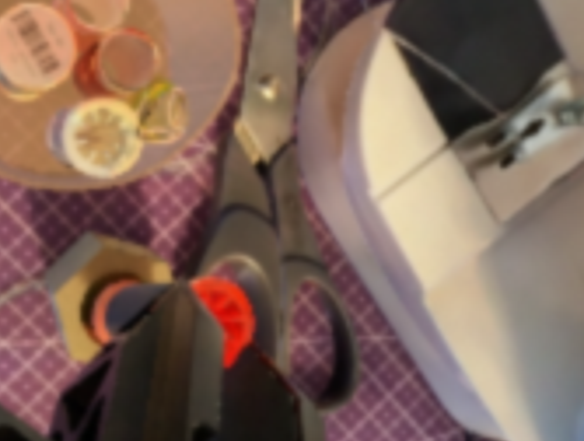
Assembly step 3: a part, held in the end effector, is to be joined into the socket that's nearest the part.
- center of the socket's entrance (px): [120, 311]
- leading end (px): [126, 317]
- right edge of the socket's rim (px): [160, 309]
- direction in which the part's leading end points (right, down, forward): [-0.42, 0.00, 0.91]

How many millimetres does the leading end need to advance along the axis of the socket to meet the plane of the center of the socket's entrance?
Unclear from nearly end-on: about 6 to 30 mm. A look from the side would help.
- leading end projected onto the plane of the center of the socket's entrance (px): [120, 309]

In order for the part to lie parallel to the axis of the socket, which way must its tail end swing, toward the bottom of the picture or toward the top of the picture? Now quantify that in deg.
Can't tell exactly from this view: probably between 7° up and 40° down. A closer look or another angle would help.

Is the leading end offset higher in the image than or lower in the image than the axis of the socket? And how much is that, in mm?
higher, 0.4 mm

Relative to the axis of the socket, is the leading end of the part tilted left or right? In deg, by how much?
Unclear from this view: probably between 16° left and 31° right. A closer look or another angle would help.

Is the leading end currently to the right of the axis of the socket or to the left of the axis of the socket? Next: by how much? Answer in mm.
0.0 mm
